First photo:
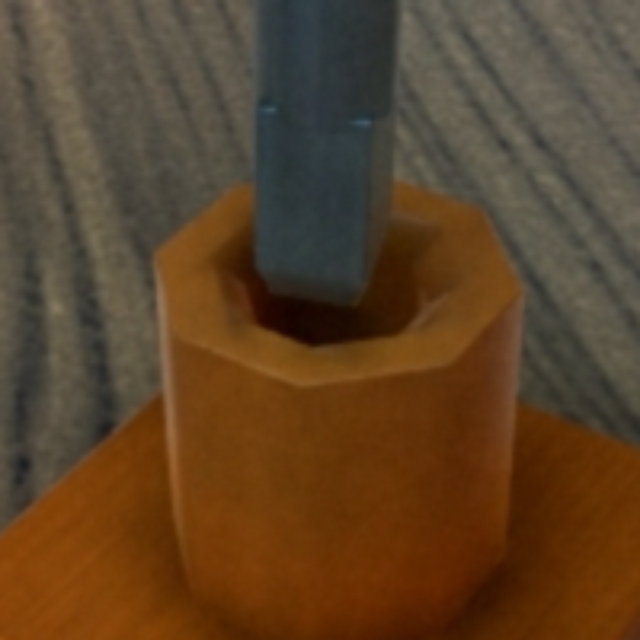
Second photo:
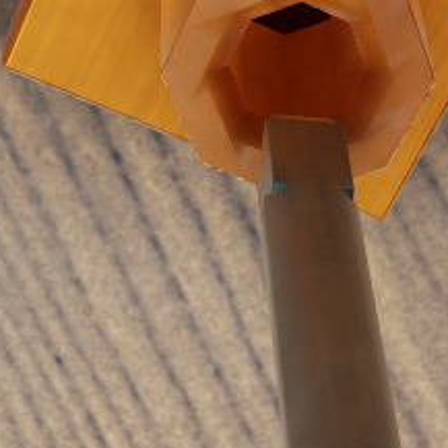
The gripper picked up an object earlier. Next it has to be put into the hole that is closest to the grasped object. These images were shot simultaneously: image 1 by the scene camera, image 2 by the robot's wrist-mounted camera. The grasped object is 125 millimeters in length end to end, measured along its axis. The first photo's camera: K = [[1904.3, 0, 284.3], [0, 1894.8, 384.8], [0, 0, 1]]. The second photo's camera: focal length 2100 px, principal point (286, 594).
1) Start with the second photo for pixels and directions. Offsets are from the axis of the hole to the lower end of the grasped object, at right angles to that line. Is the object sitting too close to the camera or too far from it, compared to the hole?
Too far

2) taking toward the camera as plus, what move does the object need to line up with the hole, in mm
+6 mm

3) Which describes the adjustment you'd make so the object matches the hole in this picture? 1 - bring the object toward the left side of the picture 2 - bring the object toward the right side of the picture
2

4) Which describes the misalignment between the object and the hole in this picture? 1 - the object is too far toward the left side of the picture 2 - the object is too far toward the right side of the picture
1
